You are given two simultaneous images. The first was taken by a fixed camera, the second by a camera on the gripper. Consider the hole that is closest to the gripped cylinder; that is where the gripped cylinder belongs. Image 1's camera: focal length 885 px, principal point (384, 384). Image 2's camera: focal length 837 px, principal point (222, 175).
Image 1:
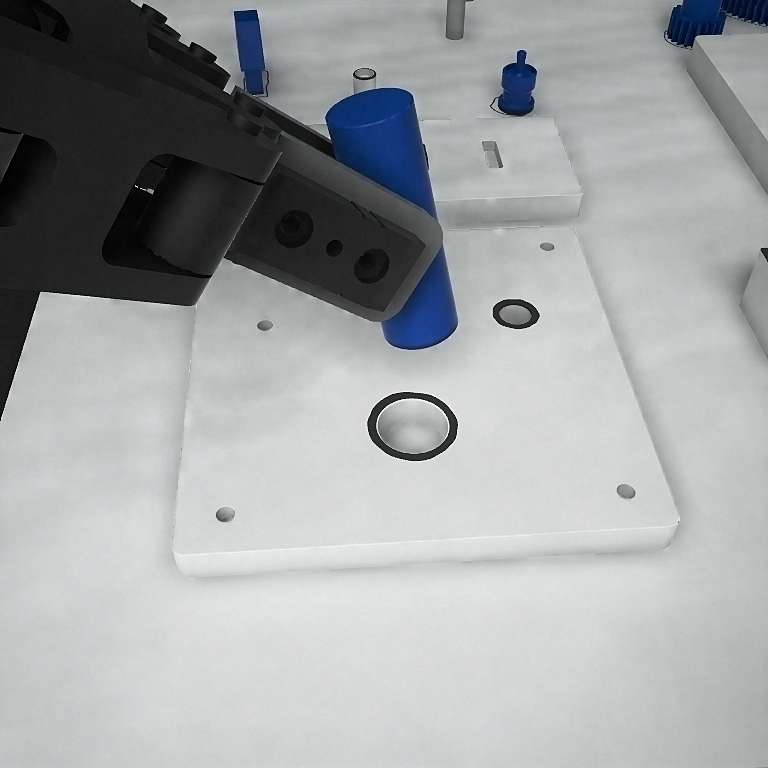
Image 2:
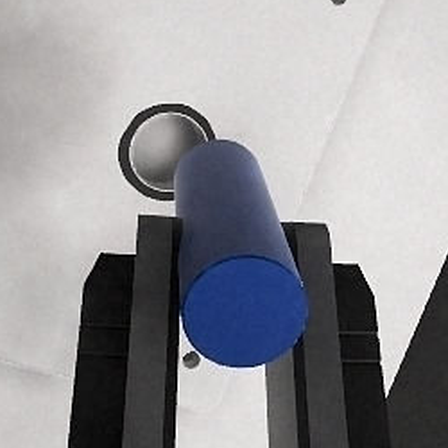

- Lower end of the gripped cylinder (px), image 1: (421, 327)
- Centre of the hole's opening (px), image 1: (412, 425)
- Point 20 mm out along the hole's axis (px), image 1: (414, 365)
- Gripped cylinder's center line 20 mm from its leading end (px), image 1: (401, 246)
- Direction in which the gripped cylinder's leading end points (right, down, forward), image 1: [0.21, 0.76, 0.62]
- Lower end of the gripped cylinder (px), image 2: (218, 180)
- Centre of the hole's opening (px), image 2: (169, 152)
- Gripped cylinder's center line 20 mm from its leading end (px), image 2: (226, 224)
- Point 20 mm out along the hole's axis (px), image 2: (191, 169)
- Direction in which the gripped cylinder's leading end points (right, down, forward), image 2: [-0.07, -0.33, 0.94]
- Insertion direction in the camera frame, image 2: [-0.27, -0.19, 0.94]
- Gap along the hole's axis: 32.6 mm
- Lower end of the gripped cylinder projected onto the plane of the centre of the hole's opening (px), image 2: (178, 151)
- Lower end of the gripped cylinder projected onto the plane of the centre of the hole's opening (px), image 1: (416, 430)

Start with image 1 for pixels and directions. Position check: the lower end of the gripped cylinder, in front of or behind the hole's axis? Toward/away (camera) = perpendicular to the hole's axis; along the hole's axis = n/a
In front

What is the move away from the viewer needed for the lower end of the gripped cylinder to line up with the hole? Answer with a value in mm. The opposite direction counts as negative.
1.6

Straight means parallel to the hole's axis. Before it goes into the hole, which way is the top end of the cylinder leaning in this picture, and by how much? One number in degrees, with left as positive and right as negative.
12.7°

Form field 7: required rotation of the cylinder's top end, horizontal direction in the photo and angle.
Right, 12.7°

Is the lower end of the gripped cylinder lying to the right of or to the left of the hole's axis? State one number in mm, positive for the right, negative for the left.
1.0

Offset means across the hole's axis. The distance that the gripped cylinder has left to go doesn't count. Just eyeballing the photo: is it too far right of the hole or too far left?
It's too far right.

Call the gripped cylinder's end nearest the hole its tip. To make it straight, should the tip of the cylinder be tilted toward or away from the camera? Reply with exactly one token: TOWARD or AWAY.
AWAY

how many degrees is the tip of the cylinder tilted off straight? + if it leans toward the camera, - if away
+5.9°

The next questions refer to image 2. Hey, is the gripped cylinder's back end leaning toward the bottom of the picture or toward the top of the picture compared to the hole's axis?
Down

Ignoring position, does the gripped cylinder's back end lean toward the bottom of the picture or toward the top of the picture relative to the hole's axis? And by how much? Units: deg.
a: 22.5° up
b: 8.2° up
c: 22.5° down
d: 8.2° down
d
